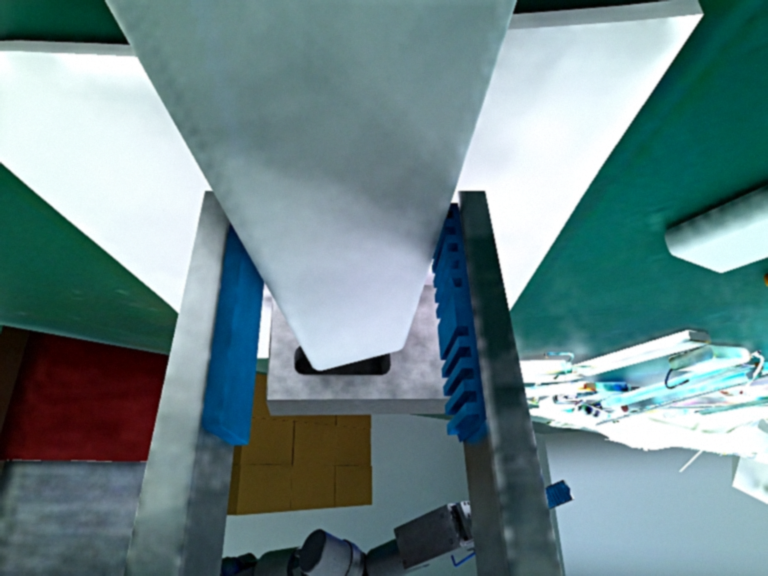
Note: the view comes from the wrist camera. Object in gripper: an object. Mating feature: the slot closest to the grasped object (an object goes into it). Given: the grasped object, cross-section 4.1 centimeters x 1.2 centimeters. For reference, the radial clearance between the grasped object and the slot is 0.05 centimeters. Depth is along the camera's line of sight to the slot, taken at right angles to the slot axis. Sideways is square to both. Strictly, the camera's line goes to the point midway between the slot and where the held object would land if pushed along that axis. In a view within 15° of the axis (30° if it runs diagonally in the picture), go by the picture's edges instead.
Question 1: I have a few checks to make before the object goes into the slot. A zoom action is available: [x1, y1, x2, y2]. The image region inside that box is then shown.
[290, 110, 590, 410]
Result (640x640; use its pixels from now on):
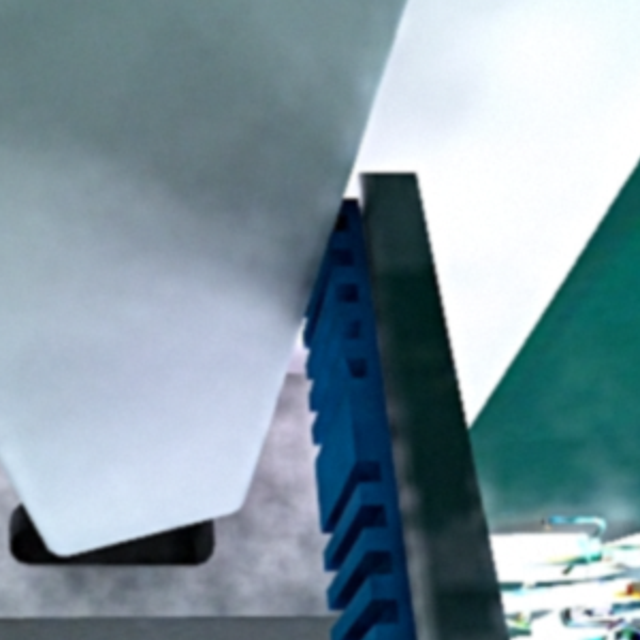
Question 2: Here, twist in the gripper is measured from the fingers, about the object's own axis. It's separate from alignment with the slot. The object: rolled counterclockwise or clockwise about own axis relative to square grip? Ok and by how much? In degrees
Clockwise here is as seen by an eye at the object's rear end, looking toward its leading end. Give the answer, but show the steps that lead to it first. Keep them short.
Across its leading end, its midline runs from [42, 531] to [242, 480]
Square in the fingers, that would run from [39, 507] to [246, 503]
So it's rolled about 13° counterclockwise
So: Counterclockwise, 13 degrees
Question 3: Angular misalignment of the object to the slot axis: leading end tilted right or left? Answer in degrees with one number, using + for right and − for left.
7
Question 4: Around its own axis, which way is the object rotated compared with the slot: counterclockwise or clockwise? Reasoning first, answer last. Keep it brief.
Across its leading end, its midline runs from [42, 531] to [242, 480]
Matched to the slot, that would run from [39, 507] to [246, 503]
So it's rolled about 13° counterclockwise
So: Counterclockwise
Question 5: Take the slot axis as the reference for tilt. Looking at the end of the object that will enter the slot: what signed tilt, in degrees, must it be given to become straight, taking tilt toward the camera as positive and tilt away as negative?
5°
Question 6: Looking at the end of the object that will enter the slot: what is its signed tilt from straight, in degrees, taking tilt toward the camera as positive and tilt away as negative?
-5°
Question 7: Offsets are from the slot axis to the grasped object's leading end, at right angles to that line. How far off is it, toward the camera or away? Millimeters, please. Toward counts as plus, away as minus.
-5.2 mm
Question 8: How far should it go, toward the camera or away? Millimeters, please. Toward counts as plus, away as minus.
+5.2 mm
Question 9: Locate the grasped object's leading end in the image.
[143, 505]
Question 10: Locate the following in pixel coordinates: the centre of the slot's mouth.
[113, 533]
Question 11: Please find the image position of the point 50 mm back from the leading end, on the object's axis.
[137, 427]
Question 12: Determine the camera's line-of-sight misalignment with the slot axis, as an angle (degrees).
15 degrees
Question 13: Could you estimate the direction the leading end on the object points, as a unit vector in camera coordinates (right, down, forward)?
[-0.04, 0.35, 0.93]
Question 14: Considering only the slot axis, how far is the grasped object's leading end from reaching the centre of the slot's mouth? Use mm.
8.8 mm
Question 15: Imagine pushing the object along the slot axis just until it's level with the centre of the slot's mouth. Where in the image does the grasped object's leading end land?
[138, 516]
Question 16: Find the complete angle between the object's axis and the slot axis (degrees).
9 degrees
